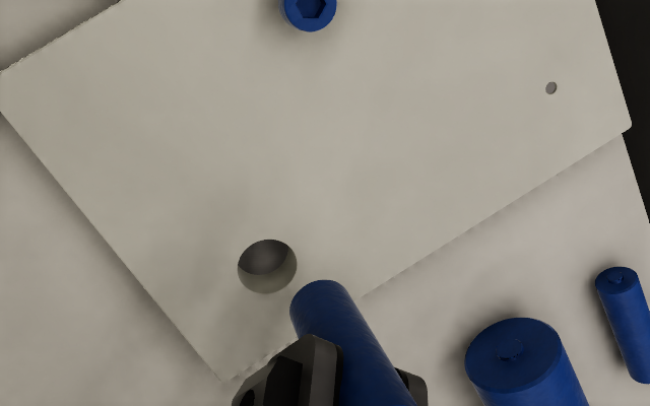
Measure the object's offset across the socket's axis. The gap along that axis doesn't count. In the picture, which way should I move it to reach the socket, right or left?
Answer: left
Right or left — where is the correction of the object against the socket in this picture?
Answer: Left
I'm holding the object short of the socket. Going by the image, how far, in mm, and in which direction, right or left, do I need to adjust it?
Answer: 8.6 mm, left
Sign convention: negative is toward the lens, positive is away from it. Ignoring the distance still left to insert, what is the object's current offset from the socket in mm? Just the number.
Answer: 3.8
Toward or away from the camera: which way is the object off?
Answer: Away from the camera
